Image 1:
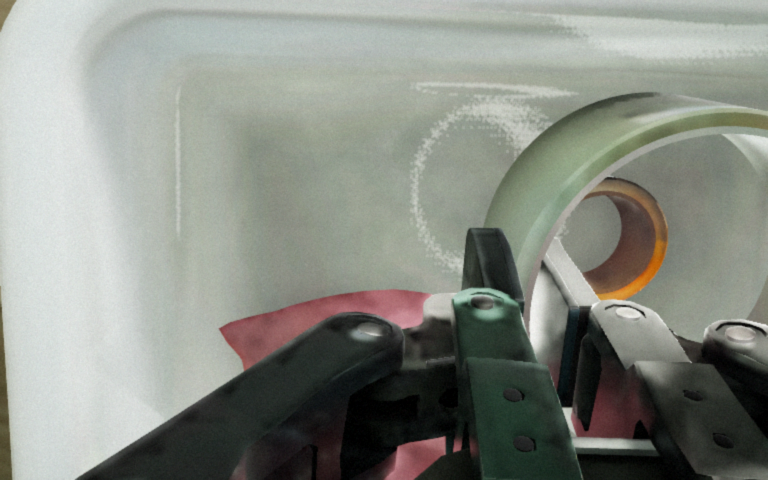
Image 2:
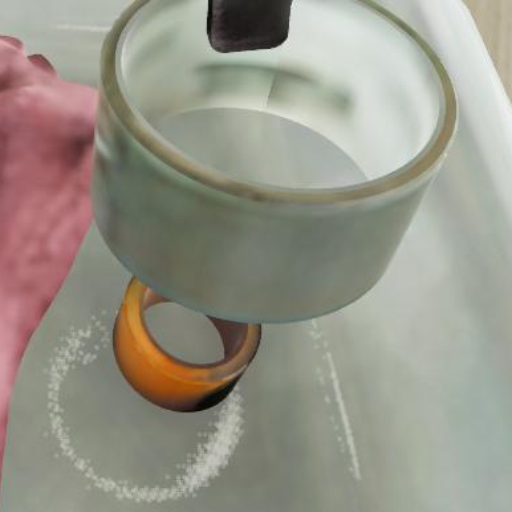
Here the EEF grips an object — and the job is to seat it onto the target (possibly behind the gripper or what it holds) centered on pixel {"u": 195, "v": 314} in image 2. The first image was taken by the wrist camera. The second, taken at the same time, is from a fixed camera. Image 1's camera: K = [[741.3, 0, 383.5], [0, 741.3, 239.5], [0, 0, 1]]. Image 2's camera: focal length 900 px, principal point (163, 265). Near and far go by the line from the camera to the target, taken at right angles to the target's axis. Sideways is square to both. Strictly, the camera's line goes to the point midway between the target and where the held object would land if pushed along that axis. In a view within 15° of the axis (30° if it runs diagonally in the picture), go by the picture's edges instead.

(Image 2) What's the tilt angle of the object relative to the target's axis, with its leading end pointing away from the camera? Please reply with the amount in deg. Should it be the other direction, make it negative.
-3

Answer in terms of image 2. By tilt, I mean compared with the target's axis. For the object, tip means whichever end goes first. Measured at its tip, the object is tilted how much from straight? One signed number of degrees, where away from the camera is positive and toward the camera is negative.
-3°

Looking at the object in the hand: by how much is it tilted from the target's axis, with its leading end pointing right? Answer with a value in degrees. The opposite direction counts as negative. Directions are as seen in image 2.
7

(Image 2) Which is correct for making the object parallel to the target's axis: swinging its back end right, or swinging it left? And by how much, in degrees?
7° right

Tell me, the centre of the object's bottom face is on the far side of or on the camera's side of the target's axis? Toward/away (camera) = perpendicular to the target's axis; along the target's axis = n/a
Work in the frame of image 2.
Far side

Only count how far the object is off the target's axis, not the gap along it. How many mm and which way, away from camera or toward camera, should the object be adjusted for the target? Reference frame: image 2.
12.1 mm toward the camera.
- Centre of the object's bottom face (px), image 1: (634, 255)
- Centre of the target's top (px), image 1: (602, 242)
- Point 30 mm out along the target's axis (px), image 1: (643, 261)
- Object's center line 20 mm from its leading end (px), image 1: (661, 278)
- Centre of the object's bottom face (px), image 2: (246, 199)
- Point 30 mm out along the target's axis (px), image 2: (220, 264)
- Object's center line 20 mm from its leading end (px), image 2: (260, 148)
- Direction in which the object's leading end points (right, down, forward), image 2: [-0.11, 0.61, 0.79]
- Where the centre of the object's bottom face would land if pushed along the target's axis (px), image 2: (205, 283)
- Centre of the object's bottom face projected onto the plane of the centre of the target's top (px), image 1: (571, 226)
